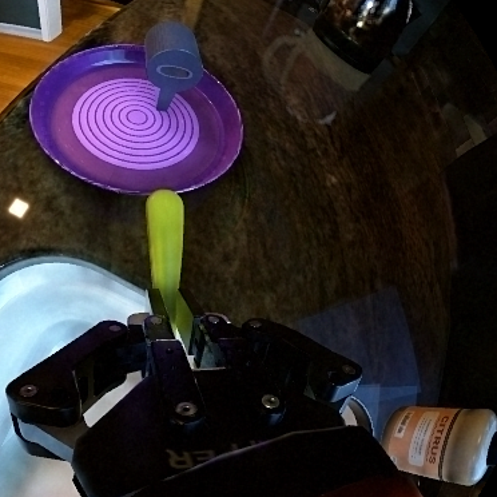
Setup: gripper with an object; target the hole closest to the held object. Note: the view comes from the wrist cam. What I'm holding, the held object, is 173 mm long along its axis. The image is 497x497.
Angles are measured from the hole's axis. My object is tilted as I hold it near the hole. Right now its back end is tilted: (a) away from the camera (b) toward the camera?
a
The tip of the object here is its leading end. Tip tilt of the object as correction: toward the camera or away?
As correction, the tip should be tilted 14° away from the camera.
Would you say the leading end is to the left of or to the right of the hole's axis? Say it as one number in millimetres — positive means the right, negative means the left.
-13.6
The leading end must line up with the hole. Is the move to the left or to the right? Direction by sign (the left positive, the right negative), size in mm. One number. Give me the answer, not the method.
-13.6
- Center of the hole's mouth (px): (174, 72)
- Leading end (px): (164, 189)
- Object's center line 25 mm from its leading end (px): (165, 230)
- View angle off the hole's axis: 38 deg
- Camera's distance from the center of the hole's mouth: 26.0 cm
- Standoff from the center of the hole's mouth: 113.1 mm
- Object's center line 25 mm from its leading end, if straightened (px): (165, 227)
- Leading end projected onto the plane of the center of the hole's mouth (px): (158, 72)
